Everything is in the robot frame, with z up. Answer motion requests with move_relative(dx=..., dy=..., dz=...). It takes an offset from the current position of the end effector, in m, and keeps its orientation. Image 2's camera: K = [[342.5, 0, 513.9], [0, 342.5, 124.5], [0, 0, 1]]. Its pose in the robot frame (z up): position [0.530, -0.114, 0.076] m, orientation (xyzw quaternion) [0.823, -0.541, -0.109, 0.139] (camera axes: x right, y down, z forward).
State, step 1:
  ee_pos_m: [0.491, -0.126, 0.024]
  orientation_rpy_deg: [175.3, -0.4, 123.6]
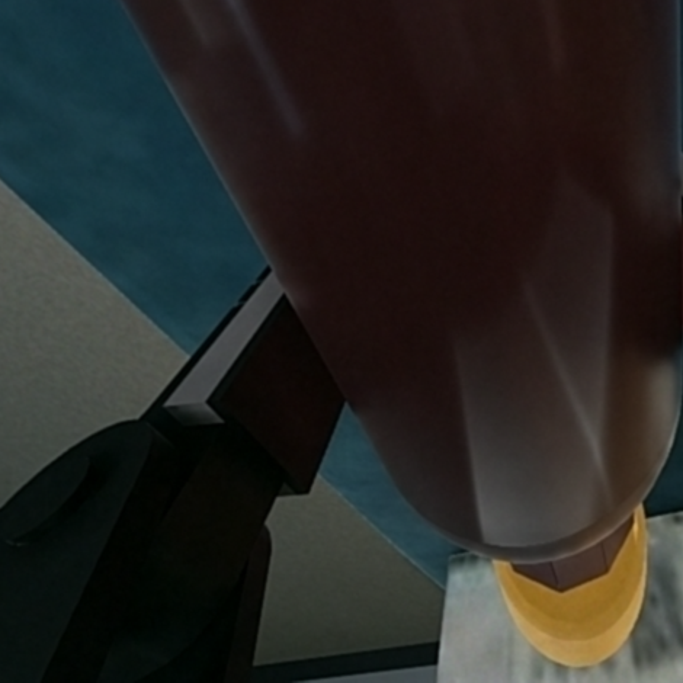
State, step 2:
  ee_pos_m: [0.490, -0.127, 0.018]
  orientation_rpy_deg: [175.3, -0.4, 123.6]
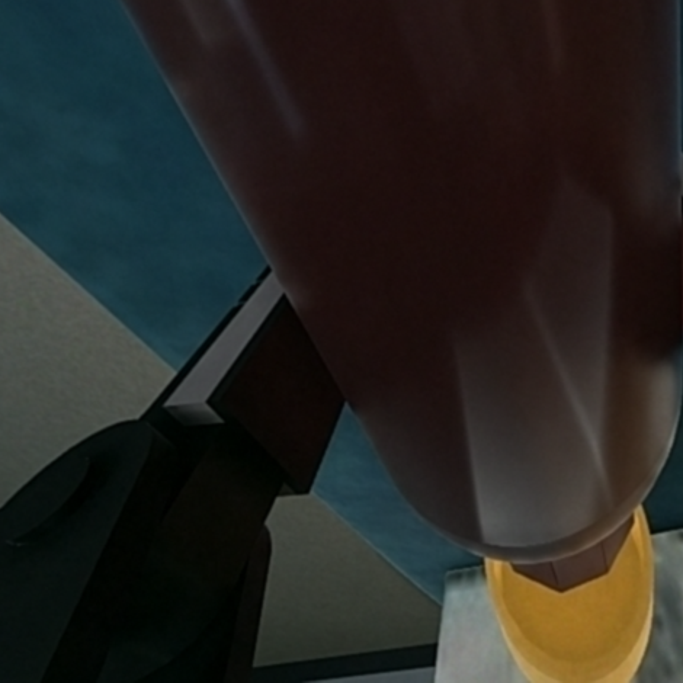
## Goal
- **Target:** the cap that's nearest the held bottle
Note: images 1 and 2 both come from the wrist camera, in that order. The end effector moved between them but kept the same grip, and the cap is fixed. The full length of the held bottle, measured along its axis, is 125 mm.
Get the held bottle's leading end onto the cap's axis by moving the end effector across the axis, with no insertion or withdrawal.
move_relative(dx=0.000, dy=0.000, dz=0.002)

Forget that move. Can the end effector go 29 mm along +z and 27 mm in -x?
move_relative(dx=-0.027, dy=0.000, dz=0.029)

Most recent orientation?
[175.3, -0.4, 123.6]
